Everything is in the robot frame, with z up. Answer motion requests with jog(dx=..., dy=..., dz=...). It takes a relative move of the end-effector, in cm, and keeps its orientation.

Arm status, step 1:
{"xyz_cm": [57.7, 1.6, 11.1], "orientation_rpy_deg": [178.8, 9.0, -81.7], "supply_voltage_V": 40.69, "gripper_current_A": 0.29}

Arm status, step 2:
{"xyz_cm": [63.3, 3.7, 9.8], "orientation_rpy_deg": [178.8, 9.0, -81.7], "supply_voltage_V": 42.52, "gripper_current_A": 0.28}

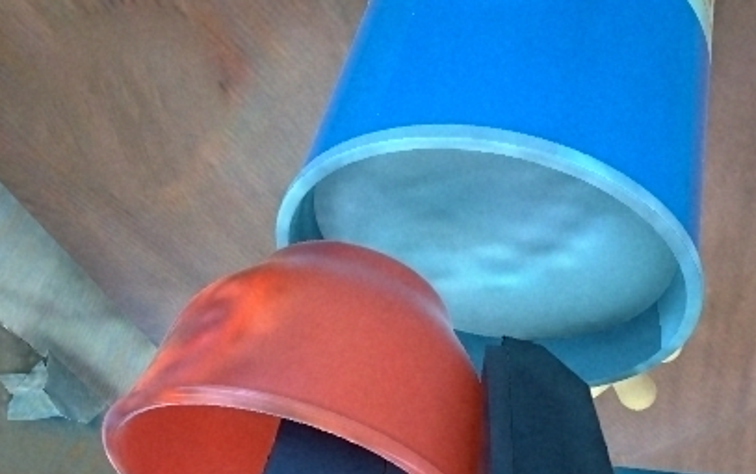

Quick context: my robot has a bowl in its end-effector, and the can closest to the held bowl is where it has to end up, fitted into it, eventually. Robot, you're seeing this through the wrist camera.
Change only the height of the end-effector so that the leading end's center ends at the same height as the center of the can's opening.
jog(dx=0.0, dy=0.0, dz=-0.9)

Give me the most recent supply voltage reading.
42.52 V

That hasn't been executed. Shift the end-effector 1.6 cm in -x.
jog(dx=-1.6, dy=0.0, dz=0.0)

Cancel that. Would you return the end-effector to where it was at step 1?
jog(dx=-5.6, dy=-2.1, dz=1.3)
